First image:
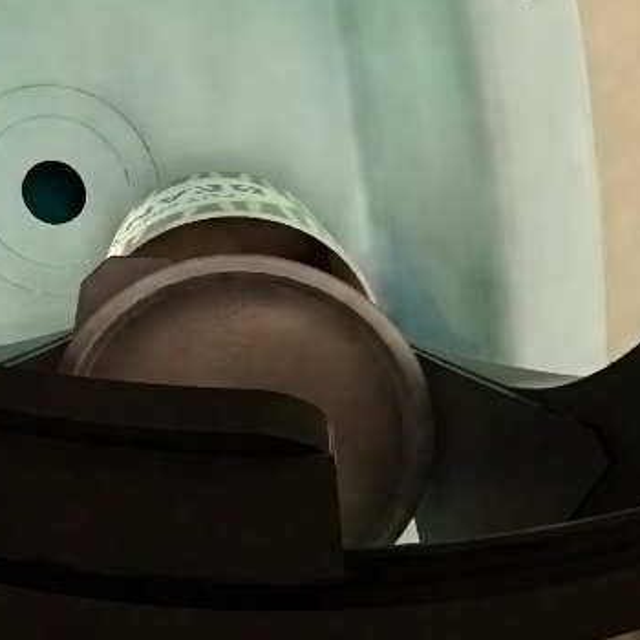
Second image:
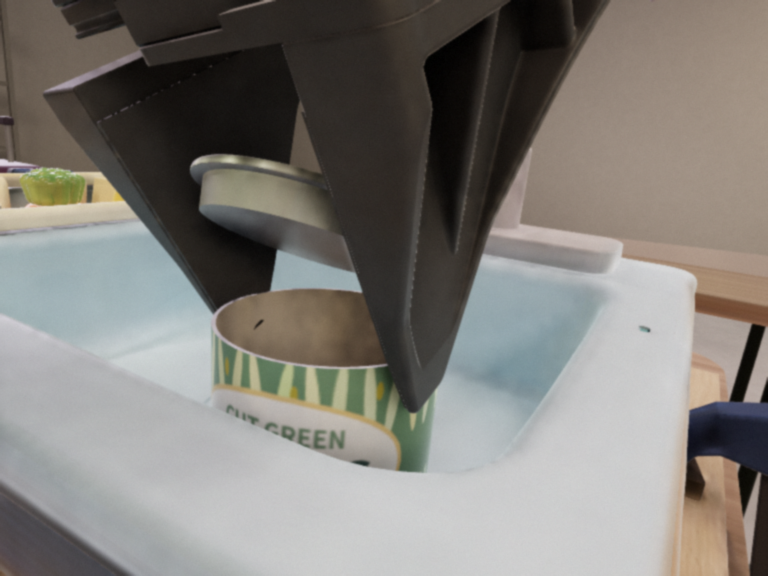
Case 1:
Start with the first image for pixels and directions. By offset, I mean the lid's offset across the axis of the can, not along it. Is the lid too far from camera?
Yes
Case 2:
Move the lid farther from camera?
No
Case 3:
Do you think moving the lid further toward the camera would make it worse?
No
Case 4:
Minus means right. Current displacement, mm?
1.3 mm
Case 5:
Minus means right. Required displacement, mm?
-1.3 mm
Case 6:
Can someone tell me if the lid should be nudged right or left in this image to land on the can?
It should be nudged right.
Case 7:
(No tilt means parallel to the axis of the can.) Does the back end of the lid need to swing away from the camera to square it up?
Yes
